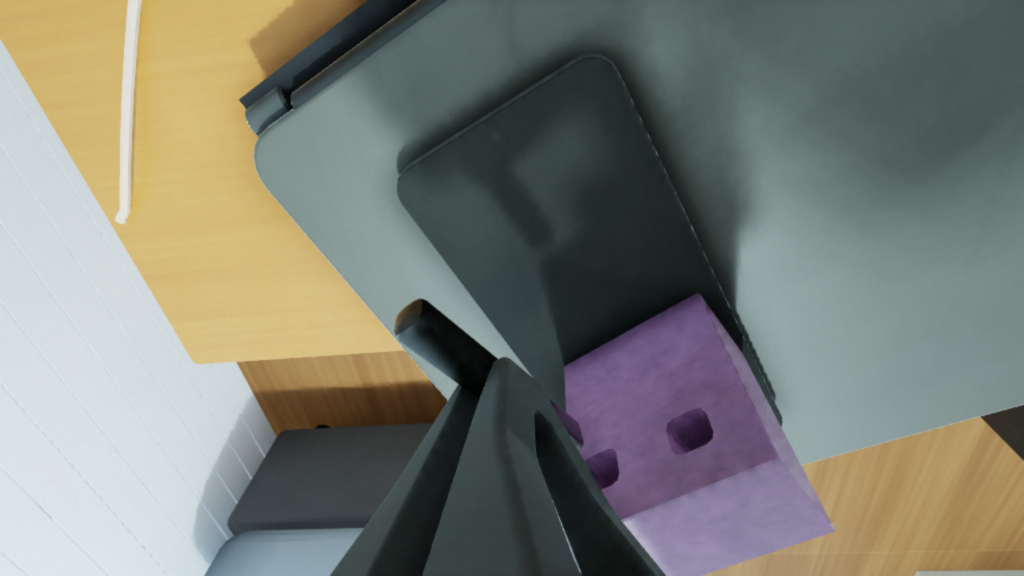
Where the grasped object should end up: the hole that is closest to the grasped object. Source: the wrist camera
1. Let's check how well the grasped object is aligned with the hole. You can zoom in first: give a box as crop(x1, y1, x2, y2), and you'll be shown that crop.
crop(540, 420, 650, 530)
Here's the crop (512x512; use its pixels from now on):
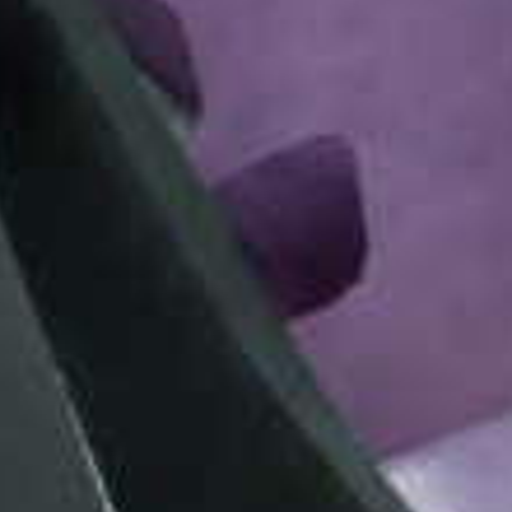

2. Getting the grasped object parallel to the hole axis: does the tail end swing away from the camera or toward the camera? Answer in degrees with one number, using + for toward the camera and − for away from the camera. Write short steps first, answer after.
If it were straight, the grasped object would be seen about 52° from end-on
It's seen about 42° from end-on
Its tail end leans 52 - 42 = 10° toward the camera, so its leading end points away from the camera
Answer: -10

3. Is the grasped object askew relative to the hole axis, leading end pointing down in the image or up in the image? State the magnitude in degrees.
up, 5°

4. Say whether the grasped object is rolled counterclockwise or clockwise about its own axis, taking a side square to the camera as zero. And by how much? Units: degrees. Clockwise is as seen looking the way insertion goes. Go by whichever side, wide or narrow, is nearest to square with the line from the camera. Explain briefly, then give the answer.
Across its leading end, its midline runs from (81, 127) to (200, 60)
Square to the camera, that would run from (97, 155) to (182, 33)
So it's rolled about 32° clockwise
Answer: clockwise, 32°
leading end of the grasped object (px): (140, 94)
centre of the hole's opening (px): (278, 236)
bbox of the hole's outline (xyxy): [196, 135, 367, 342]
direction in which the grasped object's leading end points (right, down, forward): [0.61, 0.58, 0.53]
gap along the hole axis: 14.3 mm
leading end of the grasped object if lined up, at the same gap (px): (140, 101)
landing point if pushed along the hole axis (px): (278, 228)
